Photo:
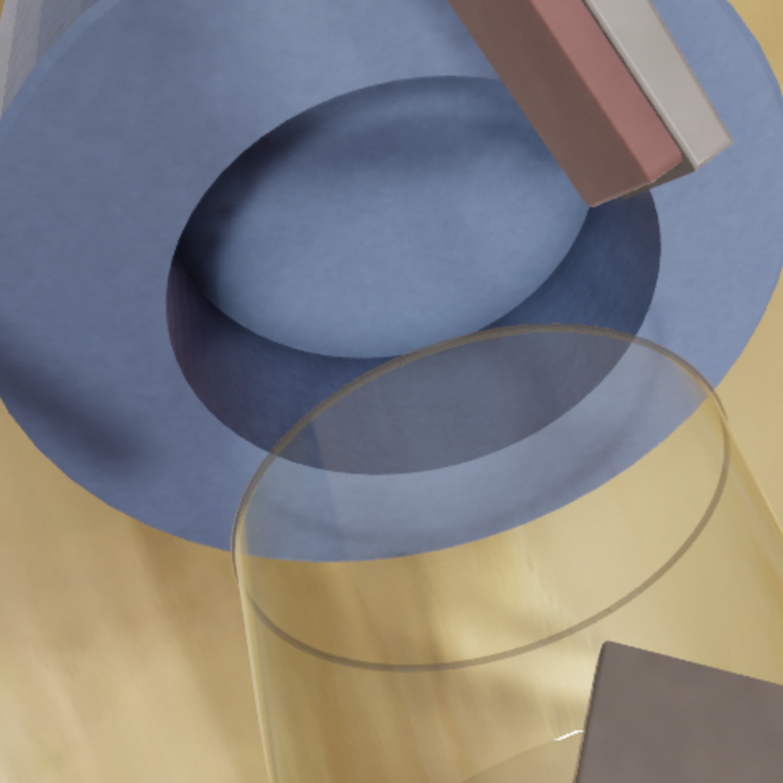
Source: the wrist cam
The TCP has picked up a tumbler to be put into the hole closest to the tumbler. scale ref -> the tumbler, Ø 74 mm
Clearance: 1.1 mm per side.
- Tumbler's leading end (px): (496, 518)
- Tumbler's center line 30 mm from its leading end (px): (554, 697)
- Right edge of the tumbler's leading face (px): (729, 436)
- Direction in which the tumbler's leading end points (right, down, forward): [-0.31, -0.65, 0.69]

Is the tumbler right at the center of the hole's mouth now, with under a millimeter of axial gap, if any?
No
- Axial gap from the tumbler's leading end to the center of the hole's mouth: 3.0 cm
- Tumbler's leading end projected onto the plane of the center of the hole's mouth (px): (449, 381)
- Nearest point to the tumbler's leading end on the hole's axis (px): (479, 441)

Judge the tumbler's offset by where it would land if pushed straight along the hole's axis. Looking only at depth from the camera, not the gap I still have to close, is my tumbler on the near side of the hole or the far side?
It's on the far side.

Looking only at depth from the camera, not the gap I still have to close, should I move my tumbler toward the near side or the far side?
Toward the near side.

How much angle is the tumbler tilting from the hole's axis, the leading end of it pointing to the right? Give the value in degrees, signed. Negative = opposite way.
1

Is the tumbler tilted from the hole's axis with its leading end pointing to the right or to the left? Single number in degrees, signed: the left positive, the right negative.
-1
